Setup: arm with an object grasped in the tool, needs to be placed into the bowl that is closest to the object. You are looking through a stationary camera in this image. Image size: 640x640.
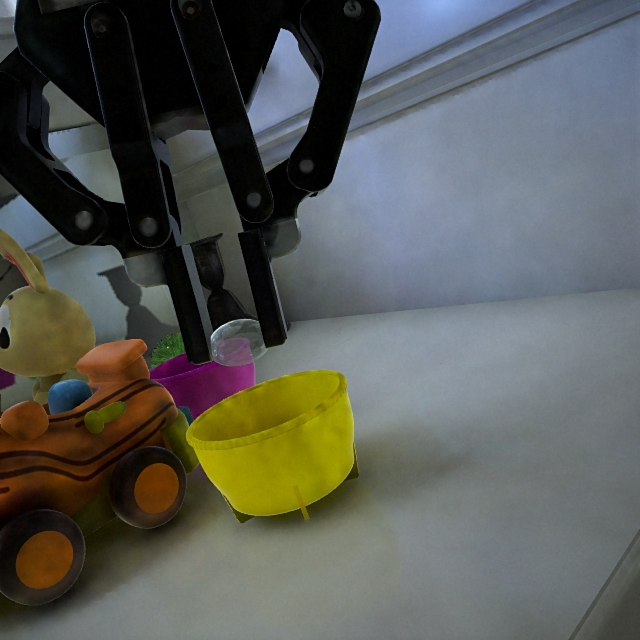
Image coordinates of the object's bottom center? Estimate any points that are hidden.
(241, 347)
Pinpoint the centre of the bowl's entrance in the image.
(265, 403)
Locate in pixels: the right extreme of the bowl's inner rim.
(337, 376)
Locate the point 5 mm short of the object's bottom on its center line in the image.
(237, 336)
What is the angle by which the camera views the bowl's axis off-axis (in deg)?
73.5
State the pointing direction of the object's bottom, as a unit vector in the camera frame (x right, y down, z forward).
[0.18, 0.78, 0.60]
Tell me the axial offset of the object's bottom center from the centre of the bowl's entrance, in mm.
23.0
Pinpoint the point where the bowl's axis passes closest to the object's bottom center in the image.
(243, 342)
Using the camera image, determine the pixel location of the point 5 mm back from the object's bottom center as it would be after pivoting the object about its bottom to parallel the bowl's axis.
(236, 334)
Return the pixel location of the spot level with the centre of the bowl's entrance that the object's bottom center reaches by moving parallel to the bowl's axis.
(264, 410)
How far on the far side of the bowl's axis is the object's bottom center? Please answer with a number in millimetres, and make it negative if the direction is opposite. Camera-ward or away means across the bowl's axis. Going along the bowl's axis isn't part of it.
-7.4
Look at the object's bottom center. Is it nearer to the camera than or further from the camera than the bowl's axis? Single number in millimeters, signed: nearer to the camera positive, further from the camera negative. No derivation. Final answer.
7.4
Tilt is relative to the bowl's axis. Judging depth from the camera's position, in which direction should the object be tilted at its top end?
Away from the camera's position
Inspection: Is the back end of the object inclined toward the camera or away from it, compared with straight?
The back end is inclined 26.5° toward the camera.
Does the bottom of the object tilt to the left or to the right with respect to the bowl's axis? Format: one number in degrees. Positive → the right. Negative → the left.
-1.4
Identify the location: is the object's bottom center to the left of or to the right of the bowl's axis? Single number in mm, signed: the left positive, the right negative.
1.3
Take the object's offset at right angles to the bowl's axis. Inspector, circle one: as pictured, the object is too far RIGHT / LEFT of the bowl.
Left
